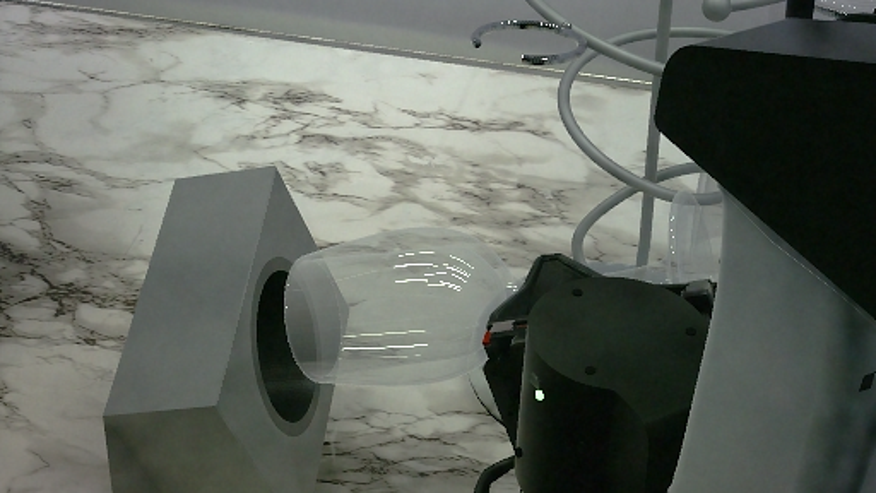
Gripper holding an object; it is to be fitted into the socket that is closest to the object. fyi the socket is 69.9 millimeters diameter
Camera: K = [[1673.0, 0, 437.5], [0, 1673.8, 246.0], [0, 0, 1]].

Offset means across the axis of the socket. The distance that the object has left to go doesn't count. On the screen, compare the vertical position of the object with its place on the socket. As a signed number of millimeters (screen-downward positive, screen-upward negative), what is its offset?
-11.3 mm

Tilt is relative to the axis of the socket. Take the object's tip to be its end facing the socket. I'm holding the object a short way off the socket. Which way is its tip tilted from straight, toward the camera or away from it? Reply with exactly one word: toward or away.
away

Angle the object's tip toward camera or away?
toward

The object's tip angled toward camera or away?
away
